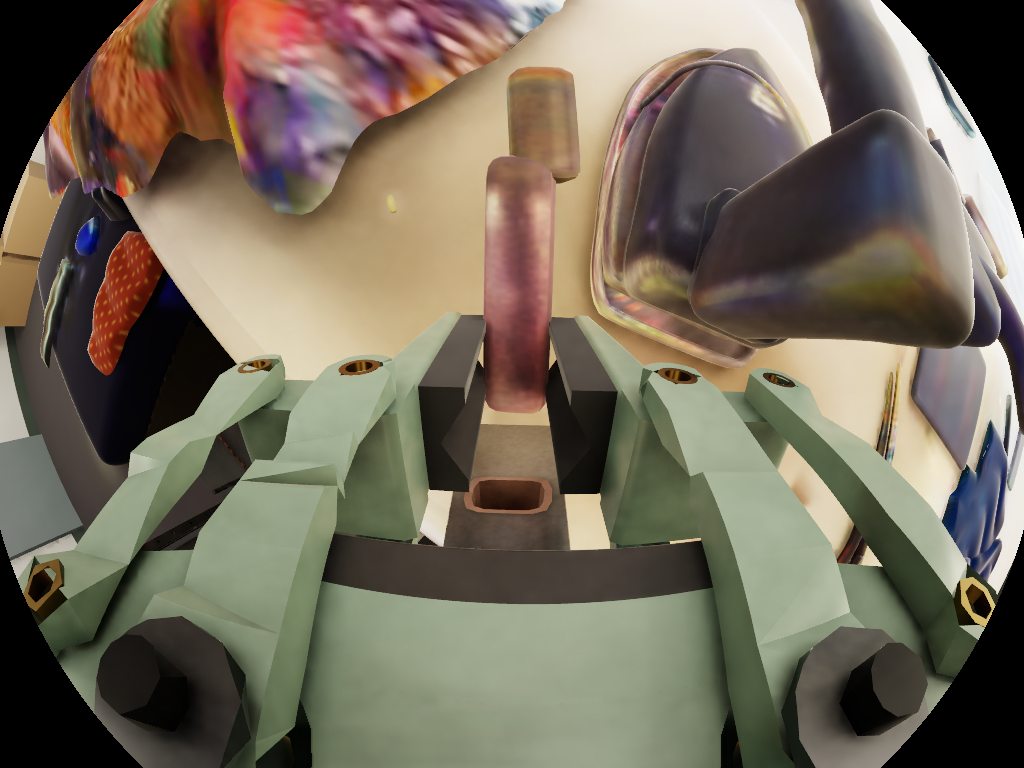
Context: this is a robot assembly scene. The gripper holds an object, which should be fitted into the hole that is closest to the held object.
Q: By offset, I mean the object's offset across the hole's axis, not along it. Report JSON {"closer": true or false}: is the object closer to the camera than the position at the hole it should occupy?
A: {"closer": false}

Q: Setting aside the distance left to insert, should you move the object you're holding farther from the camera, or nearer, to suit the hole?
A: Nearer

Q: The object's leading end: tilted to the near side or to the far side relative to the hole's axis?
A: Near side

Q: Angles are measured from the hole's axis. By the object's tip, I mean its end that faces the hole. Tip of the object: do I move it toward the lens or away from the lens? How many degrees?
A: Away from the lens, 13.6°

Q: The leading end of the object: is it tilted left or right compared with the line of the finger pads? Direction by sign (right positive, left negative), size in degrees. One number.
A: 0.6
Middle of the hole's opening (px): (508, 494)
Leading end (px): (516, 411)
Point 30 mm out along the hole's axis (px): (509, 413)
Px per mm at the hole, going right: 3.4
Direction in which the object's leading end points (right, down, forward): [-0.01, 0.95, 0.32]
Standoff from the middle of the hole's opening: 19.1 mm
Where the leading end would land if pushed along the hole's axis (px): (515, 458)
